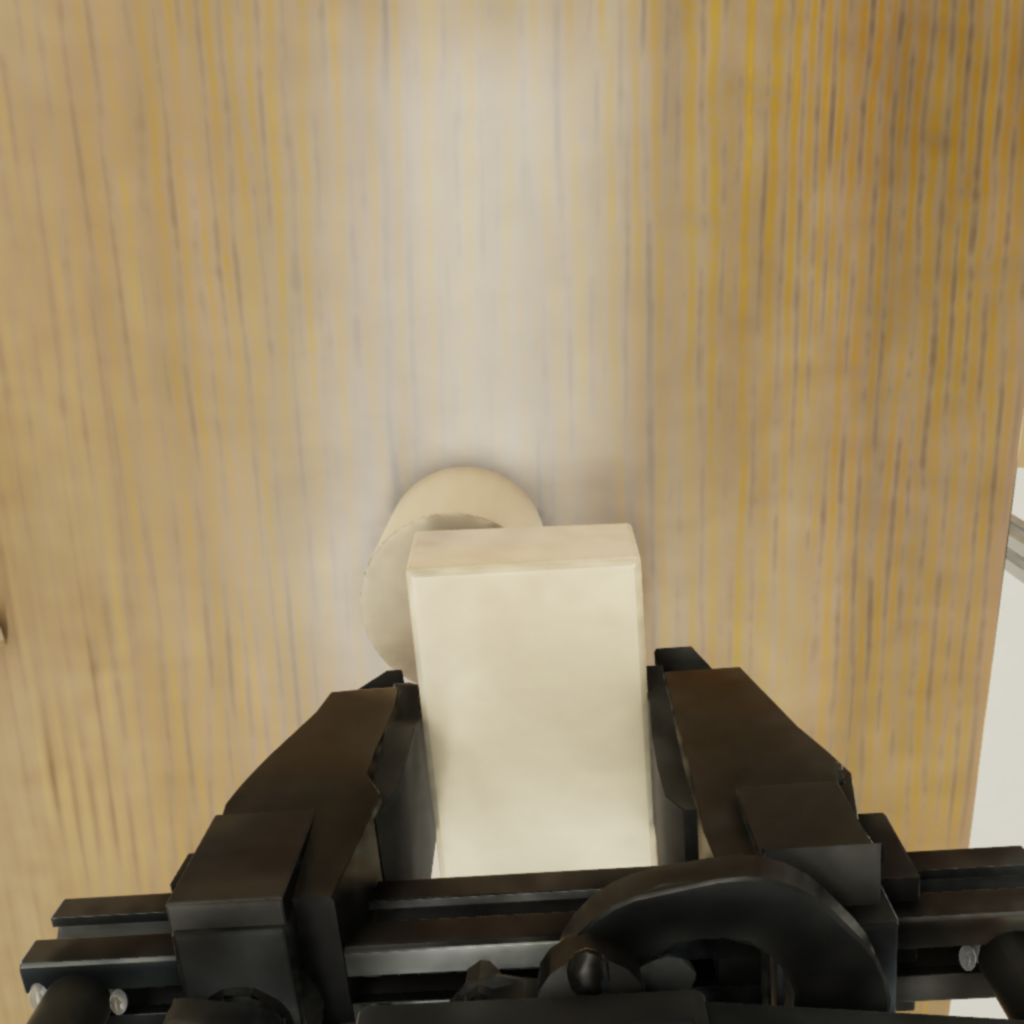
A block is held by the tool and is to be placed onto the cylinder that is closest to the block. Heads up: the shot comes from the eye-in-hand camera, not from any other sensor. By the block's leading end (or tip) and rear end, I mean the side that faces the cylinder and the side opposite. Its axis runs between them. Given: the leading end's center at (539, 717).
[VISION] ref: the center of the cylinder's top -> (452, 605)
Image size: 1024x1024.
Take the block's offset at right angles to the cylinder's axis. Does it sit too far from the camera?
Yes.

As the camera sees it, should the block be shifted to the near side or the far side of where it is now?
the near side

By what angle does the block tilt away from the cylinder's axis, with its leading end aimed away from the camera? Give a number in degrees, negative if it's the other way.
-2.3

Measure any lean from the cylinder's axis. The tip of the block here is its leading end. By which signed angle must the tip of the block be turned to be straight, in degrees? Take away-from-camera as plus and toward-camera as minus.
+2.3°

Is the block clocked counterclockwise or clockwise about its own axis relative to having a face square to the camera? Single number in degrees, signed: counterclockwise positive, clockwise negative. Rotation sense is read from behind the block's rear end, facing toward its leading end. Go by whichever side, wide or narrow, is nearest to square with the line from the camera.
4.5

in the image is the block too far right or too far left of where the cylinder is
too far right
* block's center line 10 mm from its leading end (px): (539, 755)
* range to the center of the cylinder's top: 15.4 cm
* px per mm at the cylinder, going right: 6.4
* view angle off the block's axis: 30.3°
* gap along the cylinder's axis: 11 mm
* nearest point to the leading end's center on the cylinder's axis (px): (447, 633)
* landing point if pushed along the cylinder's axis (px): (538, 684)
